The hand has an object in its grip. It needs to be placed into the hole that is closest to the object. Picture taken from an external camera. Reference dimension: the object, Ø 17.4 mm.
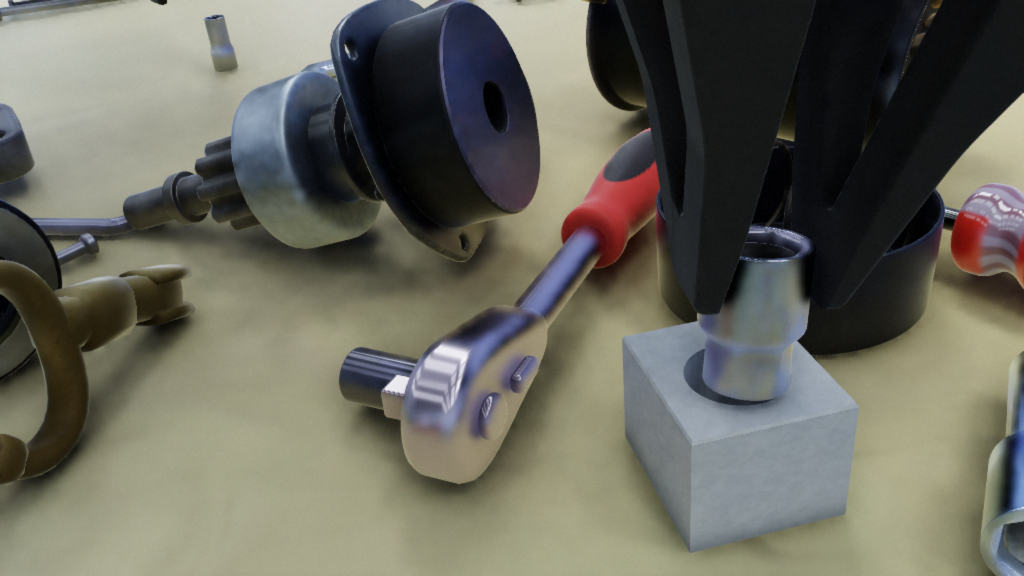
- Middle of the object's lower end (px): (745, 380)
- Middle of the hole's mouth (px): (736, 373)
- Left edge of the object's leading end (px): (702, 376)
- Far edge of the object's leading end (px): (746, 362)
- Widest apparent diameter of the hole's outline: 108 px
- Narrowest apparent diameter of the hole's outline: 61 px
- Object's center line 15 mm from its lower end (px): (753, 298)
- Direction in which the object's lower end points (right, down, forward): [0.01, 0.93, 0.37]
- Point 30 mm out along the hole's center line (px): (743, 217)
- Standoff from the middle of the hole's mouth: 1 mm
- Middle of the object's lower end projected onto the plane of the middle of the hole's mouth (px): (745, 387)

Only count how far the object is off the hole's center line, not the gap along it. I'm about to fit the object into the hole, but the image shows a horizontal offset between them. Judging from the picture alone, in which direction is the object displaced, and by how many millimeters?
Right, 2 mm.

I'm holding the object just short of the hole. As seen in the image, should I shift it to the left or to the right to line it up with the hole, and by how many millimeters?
To the left, 2 mm

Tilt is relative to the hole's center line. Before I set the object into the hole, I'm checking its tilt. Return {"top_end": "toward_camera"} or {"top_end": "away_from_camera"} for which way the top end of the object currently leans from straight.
{"top_end": "away_from_camera"}

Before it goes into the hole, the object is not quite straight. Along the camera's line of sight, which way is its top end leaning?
Away from the camera

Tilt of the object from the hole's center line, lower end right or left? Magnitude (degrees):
2 deg left

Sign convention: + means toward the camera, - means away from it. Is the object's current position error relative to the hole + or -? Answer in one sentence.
The error is +.

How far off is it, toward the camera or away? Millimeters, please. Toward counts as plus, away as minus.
+4 mm
